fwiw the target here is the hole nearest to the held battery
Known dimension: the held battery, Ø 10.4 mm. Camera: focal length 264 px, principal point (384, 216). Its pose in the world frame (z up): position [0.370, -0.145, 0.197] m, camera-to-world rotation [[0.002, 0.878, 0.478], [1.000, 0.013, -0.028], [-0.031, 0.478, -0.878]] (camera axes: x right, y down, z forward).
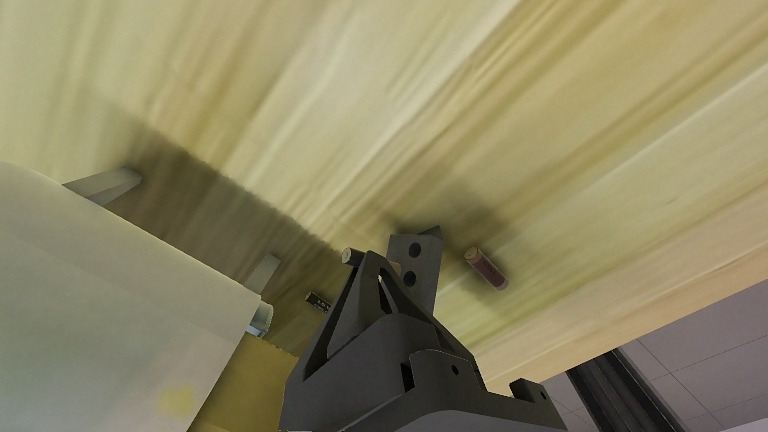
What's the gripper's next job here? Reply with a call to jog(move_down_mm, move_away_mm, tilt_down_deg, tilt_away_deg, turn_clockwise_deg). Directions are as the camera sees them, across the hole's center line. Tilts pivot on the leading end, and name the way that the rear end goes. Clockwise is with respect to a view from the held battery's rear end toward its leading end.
jog(3.2, -0.2, 1, -2, 0)

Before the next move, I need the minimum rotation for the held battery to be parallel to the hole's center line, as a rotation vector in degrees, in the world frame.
[-2, 1, 0]

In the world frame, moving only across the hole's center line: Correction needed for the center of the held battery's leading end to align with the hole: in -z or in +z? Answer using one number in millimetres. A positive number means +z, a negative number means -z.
2.1
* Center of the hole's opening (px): (409, 279)
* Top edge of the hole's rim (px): (411, 270)
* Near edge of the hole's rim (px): (415, 280)
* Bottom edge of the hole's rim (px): (407, 287)
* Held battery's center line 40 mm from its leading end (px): (350, 256)
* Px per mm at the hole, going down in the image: 1.4
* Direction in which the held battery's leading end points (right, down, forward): [0.72, 0.34, 0.61]
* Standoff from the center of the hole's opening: 15.3 mm
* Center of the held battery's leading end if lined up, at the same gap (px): (395, 275)
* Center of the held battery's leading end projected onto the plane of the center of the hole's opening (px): (410, 274)
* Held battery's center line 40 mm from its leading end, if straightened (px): (351, 258)
